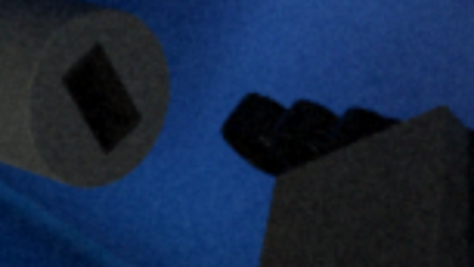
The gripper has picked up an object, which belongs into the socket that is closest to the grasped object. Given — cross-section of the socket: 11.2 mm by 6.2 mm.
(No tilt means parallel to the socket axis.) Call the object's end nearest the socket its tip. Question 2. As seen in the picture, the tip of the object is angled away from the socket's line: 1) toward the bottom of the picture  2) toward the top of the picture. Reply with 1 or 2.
1
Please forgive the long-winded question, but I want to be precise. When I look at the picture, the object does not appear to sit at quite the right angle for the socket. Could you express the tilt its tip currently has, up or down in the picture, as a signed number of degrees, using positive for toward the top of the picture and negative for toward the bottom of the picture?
-3.6°
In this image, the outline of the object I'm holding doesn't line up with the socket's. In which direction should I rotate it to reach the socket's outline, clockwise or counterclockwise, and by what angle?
Clockwise, 8.7°.
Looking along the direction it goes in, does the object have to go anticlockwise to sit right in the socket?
No
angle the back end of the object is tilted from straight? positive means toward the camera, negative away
+9.3°
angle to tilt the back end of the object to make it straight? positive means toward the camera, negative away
-9.3°
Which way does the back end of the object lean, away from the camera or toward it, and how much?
Toward the camera, 9.3 degrees.
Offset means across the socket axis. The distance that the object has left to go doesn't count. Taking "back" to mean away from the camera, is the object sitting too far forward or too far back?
too far back
